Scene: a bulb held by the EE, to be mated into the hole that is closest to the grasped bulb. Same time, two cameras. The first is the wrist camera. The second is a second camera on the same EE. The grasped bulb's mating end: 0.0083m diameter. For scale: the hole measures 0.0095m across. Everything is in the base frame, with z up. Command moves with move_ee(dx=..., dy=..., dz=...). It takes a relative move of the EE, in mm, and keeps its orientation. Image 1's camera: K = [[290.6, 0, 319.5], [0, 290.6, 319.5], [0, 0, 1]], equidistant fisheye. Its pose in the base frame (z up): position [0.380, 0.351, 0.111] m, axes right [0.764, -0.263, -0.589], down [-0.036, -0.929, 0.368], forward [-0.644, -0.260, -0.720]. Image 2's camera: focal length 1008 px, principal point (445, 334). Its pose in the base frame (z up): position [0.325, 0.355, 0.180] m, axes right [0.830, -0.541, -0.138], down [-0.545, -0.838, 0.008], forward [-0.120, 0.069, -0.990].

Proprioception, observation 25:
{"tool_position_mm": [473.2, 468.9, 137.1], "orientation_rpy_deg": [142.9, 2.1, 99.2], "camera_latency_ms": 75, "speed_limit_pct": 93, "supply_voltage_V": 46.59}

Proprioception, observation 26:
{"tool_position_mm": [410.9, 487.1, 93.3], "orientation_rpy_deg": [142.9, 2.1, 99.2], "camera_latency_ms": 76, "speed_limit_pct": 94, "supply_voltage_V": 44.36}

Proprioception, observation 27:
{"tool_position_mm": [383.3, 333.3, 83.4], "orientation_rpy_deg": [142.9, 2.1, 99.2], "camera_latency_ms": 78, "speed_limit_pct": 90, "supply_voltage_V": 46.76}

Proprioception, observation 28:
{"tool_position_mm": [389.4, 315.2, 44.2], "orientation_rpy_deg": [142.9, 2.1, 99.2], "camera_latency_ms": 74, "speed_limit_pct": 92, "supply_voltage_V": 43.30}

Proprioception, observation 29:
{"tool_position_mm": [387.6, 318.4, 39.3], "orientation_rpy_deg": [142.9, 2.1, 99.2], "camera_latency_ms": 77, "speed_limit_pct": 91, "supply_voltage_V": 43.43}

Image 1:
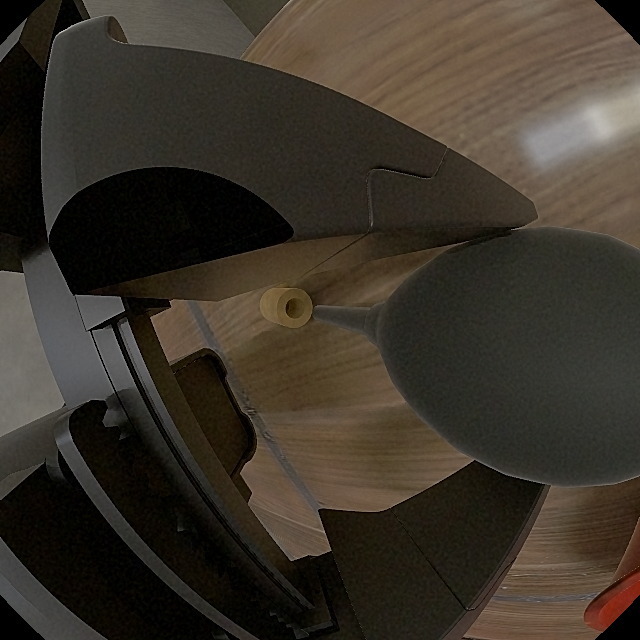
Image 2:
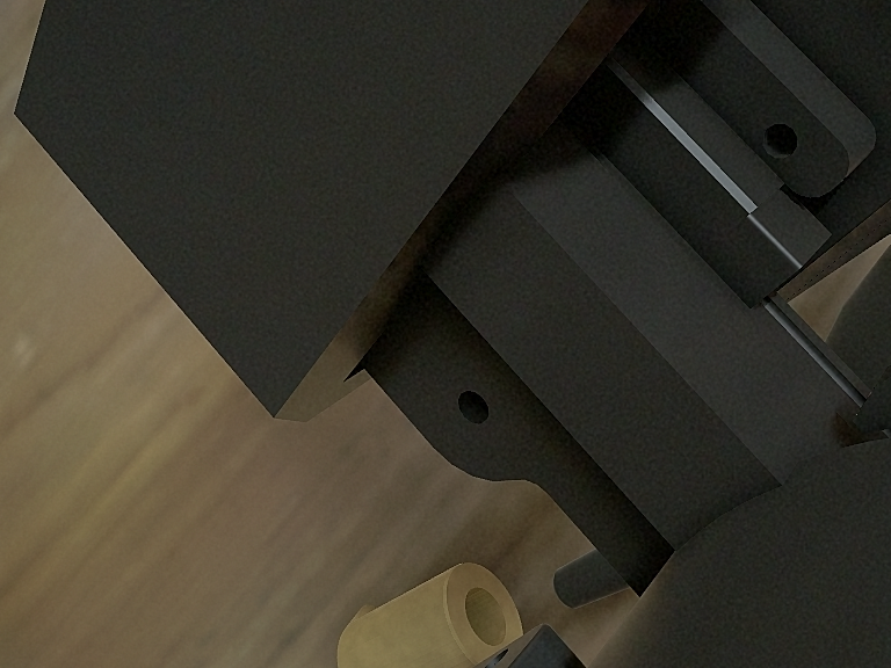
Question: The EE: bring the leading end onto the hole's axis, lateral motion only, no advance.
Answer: move_ee(dx=-1.8, dy=2.8, dz=4.3)
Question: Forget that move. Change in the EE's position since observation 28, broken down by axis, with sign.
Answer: [-1.8, 3.2, -4.9]
